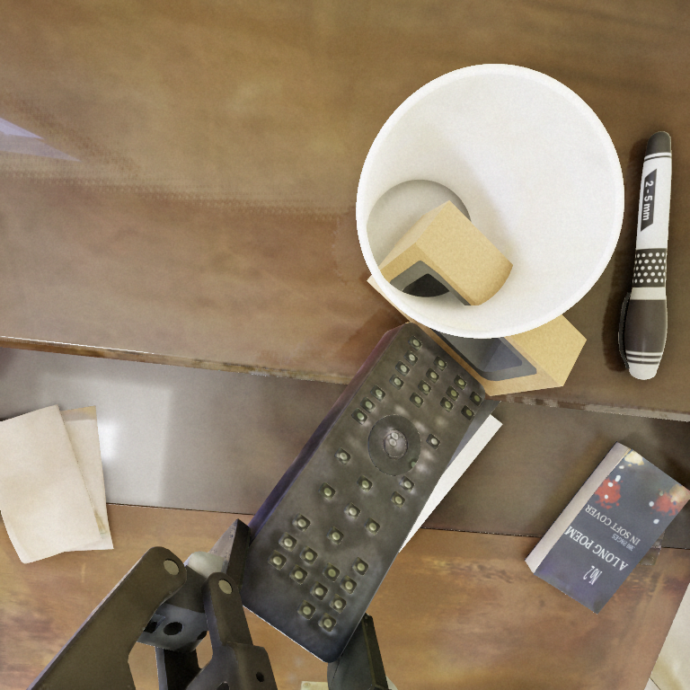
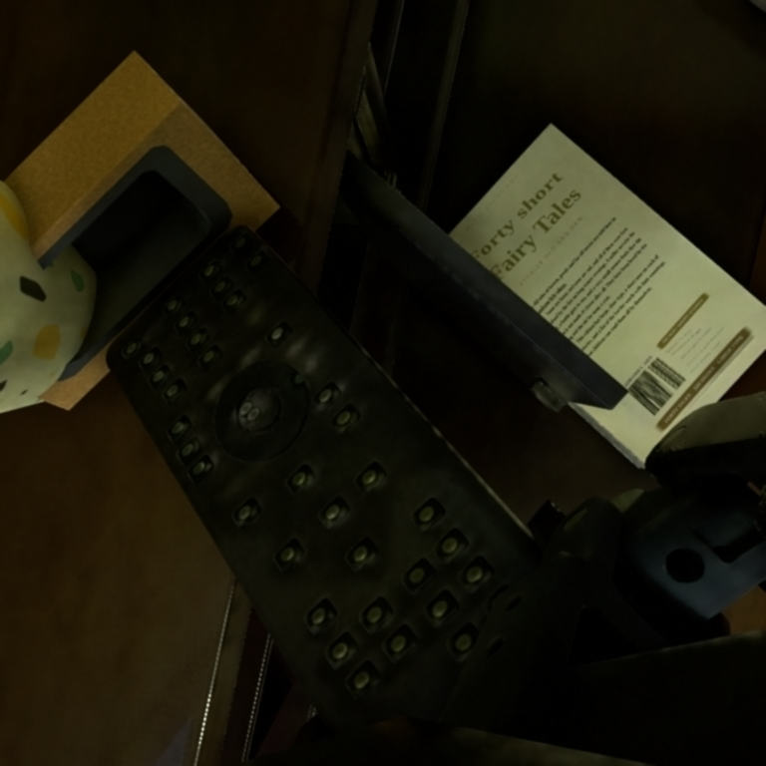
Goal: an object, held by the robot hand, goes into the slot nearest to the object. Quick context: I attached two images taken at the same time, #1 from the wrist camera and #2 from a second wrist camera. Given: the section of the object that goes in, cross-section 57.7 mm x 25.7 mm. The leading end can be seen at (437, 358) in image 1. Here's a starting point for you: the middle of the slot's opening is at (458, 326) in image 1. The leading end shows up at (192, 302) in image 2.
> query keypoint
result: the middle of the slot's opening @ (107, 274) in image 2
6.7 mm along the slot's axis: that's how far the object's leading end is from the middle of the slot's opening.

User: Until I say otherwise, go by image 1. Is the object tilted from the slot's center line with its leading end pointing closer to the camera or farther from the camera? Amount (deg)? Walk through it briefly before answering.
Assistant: Leading end at (437, 358)
50 mm back along its center line: (387, 436)
If it were straight, that would be at (386, 435)
The difference has a component of 0.3 px farther from the camera
At about 0.6 px/mm, that's 0.3 / 0.6 = 0.5 mm
Its back end leans asin(0.5 / 50) = 1° that way, so its leading end points closer to the camera
Answer: closer, 1°
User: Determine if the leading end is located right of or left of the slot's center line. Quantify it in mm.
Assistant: left, 0.1 mm
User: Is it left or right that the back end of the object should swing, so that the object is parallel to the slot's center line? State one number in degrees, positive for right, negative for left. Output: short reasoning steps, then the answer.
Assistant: Leading end at (437, 358)
50 mm back along its center line: (387, 436)
If it were straight, that would be at (386, 435)
The difference has a component of 1.8 px right
At about 2.12 px/mm, that's 1.8 / 2.12 = 0.8 mm
Its back end leans asin(0.8 / 50) = 1° that way, so its leading end points left
Answer: -1
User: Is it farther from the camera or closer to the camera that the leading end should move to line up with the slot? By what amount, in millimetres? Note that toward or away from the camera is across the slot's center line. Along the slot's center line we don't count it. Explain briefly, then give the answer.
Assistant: Image 1: leading end at (437, 358), slot at (458, 326)
Image 2: leading end at (192, 302), slot at (107, 274)
Let g be the gap along the axis, d the offset away from image 1's camera, and s the offset to the right in image 1
s ≈ -0.1 mm
In image 1 it looks 19.4 mm out along the axis: 0.84 g + 0.54 d = 19.4
In image 2 it looks 16.9 mm across the axis (right is positive): 0.67 d + 0.74 s = 16.9
Solving: g = 6.8 mm, d = 25.3 mm
Answer: closer, 25.3 mm
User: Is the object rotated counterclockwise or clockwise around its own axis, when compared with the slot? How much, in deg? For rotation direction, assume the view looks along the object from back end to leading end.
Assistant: clockwise, 1°
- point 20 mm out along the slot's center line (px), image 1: (438, 357)
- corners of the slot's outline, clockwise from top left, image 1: (397, 292), (429, 271), (525, 364), (483, 373)
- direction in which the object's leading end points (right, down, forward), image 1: [0.56, -0.74, 0.38]
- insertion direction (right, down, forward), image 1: [0.57, -0.73, 0.38]
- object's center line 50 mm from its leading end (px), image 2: (275, 412)
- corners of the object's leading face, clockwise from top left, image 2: (102, 348), (234, 220), (275, 260), (154, 376)
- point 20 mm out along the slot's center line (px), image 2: (134, 318)
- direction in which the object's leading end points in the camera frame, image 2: [-0.58, -0.65, 0.50]
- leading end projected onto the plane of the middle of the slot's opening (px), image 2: (183, 289)
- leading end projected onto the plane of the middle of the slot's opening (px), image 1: (443, 348)
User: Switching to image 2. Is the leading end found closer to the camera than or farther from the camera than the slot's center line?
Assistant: farther
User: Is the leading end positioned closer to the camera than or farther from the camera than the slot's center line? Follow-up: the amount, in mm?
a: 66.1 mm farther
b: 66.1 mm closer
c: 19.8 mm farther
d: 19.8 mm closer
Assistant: c
